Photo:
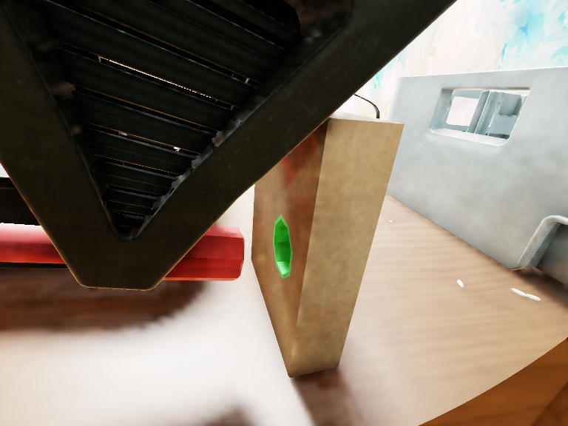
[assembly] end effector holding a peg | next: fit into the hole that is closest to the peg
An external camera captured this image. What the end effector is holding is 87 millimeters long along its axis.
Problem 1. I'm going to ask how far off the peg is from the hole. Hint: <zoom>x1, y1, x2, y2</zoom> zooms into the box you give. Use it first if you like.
<zoom>170, 160, 310, 300</zoom>
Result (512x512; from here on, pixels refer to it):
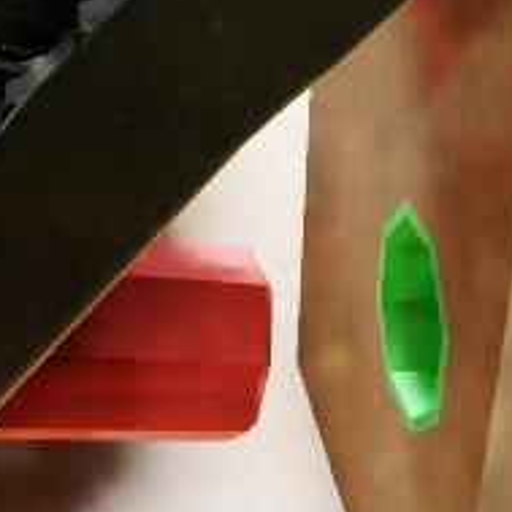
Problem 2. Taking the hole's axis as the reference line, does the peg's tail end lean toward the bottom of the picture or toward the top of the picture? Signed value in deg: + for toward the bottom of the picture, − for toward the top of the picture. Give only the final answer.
-8
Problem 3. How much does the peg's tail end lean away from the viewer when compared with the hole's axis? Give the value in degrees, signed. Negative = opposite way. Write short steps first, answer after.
If it were straight, the peg would be seen about 83° from end-on
It's seen about 77° from end-on
Its tail end leans 83 - 77 = 6° toward the viewer, so its leading end points away from the viewer
Answer: -6
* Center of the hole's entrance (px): (408, 317)
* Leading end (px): (251, 344)
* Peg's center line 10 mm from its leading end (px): (116, 337)
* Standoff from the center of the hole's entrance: 13.3 mm
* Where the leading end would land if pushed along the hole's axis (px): (415, 330)
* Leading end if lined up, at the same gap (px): (247, 330)
